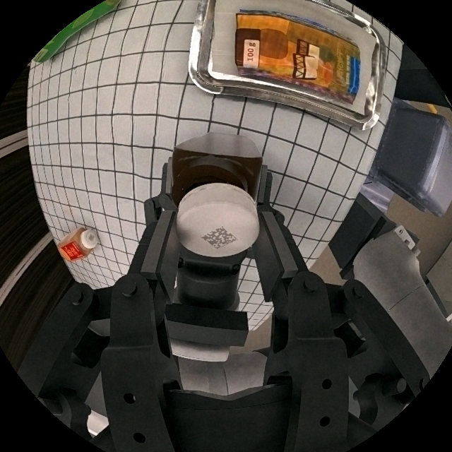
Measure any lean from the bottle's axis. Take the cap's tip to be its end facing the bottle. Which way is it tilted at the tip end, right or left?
left
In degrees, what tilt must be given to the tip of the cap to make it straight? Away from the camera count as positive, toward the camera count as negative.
+12°
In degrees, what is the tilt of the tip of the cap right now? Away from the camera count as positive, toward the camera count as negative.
-12°
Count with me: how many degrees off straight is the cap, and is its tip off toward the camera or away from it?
12 degrees, toward the camera.
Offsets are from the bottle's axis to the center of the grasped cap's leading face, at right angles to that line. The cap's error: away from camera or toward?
Toward the camera.
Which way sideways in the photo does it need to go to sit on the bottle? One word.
left
